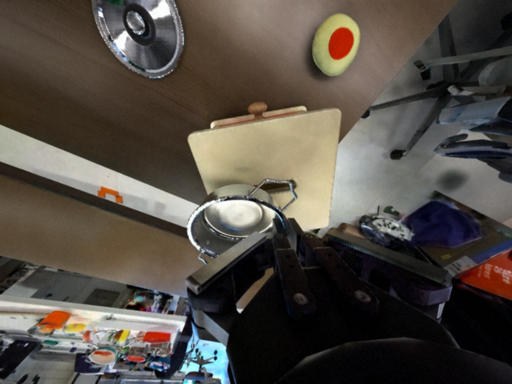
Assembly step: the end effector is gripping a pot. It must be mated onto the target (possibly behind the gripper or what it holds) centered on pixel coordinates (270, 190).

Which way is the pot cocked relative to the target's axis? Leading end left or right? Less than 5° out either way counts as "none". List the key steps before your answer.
Leading end at (240, 214)
20 mm back along its center line: (239, 228)
If it were straight, that would be at (239, 226)
The difference has a component of 0.1 px left
At about 0.97 px/mm, that's 0.1 / 0.97 = 0.1 mm
Its back end leans asin(0.1 / 20) = 0° that way
Answer: none
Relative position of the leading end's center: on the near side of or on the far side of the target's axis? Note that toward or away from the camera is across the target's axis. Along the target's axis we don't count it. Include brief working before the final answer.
Leading end at (240, 214), target at (270, 190)
Gap along the axis ≈ 18.4 mm
Pushed straight on, it lands at (241, 204)
Its miss has a component of 12.9 px to the far side
Scale that way ≈ 0.69 px/mm
Offset = 12.9 / 0.69 = 18.7 mm
Answer: far side
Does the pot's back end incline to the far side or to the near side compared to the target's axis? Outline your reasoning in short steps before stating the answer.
If it were straight, the pot would be seen about 40° from end-on
It's seen about 45° from end-on
Its back end leans 45 - 40 = 5° to the far side, so its leading end points to the near side
Answer: far side
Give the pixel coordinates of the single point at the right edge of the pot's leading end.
(277, 212)
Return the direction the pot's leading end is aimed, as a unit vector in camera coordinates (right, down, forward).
[-0.04, -0.60, 0.80]
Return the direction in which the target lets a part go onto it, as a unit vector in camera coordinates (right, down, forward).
[-0.03, -0.52, 0.85]
